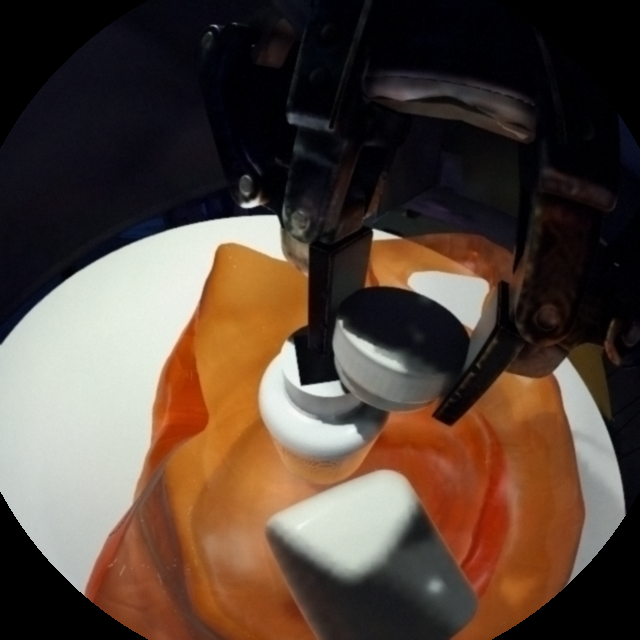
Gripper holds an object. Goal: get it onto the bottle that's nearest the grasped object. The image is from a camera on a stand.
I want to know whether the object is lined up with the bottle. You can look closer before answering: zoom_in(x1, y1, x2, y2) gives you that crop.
zoom_in(220, 200, 580, 560)
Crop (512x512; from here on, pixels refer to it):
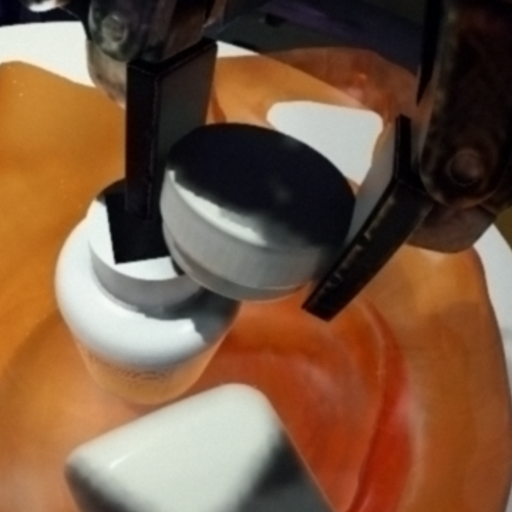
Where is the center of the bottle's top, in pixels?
(153, 220)
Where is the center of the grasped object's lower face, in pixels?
(243, 233)
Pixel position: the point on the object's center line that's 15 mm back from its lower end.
(265, 179)
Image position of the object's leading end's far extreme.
(245, 185)
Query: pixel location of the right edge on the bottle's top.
(220, 234)
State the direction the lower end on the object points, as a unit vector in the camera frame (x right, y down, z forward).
[-0.10, 0.80, 0.59]
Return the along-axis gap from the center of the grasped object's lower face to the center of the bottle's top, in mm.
4.0 mm
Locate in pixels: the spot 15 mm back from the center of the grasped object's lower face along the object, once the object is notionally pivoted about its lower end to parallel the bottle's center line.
(260, 186)
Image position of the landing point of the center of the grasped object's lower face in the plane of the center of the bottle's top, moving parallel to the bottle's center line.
(239, 243)
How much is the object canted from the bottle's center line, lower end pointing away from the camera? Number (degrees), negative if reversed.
-8
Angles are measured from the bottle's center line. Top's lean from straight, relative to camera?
8° away from the camera.
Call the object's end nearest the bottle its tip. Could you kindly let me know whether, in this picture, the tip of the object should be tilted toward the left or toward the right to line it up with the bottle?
The tip should be tilted toward the right.
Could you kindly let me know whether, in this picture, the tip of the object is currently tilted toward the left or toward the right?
The tip is tilted toward the left.
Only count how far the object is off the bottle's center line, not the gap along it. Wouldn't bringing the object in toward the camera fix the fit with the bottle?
No
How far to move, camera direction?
1.6 mm away from the camera.
